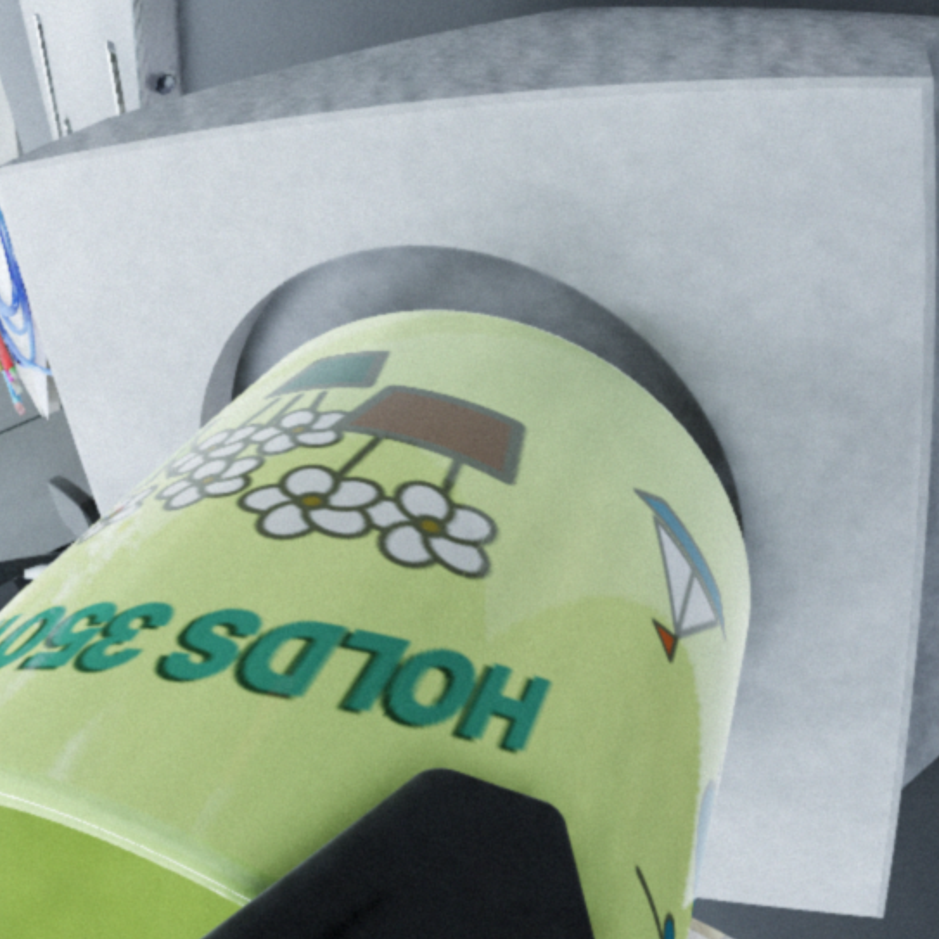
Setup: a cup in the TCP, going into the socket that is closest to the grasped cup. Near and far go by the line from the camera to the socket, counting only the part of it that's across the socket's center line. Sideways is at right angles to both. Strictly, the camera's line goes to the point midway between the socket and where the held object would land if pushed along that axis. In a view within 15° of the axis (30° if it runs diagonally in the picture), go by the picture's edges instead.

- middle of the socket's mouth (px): (451, 524)
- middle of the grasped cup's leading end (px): (469, 571)
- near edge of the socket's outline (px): (591, 298)
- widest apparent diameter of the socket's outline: 578 px
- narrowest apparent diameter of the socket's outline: 456 px
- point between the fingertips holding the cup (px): (453, 816)
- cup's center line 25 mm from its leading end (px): (413, 670)
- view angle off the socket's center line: 39°
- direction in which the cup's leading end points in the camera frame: [0.29, -0.52, 0.80]
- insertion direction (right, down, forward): [0.33, -0.55, 0.77]
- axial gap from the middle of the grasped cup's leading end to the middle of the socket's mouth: 6.1 mm
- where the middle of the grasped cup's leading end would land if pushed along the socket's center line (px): (483, 549)
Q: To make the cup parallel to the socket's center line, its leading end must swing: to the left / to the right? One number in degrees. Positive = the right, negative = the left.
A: +1
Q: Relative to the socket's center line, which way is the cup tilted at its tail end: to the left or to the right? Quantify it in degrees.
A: 1° right
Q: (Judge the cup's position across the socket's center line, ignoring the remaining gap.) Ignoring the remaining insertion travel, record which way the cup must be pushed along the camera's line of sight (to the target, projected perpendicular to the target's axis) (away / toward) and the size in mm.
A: Toward, 0.9 mm
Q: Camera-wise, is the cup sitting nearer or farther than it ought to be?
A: farther
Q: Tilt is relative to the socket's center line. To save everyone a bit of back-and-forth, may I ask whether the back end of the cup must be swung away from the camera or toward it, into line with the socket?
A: Away
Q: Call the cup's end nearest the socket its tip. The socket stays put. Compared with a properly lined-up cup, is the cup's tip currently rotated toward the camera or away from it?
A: The tip is rotated 3° away from the camera.
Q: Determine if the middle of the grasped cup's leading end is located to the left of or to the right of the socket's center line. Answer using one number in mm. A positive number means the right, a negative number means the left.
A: +6.2
